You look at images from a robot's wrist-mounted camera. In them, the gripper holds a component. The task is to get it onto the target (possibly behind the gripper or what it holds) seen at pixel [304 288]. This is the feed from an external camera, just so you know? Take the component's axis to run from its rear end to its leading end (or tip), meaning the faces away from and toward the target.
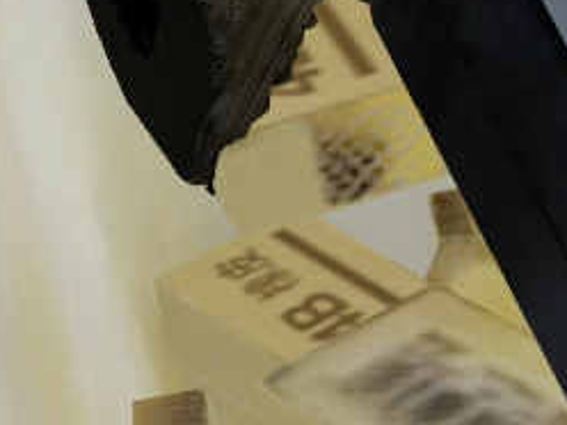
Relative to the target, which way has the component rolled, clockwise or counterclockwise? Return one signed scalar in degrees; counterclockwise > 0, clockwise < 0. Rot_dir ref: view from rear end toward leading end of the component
-18
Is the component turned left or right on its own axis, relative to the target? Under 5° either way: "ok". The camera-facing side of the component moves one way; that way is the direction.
Left
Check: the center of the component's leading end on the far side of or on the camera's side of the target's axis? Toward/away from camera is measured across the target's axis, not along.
Far side
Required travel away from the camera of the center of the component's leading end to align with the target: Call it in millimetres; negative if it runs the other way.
-2.9
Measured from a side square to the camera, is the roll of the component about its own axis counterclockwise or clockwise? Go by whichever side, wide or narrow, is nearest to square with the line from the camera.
Counterclockwise
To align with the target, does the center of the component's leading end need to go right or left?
Left
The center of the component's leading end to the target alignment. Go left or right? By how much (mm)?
2.3 mm left
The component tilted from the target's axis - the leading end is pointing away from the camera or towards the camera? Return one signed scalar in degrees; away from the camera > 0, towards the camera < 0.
1
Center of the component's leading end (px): (297, 132)
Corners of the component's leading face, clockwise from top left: (147, 90), (349, 28), (458, 177), (240, 245)
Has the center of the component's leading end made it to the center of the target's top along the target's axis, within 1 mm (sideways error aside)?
No
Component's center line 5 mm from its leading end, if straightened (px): (288, 87)
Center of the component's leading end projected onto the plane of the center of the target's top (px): (324, 268)
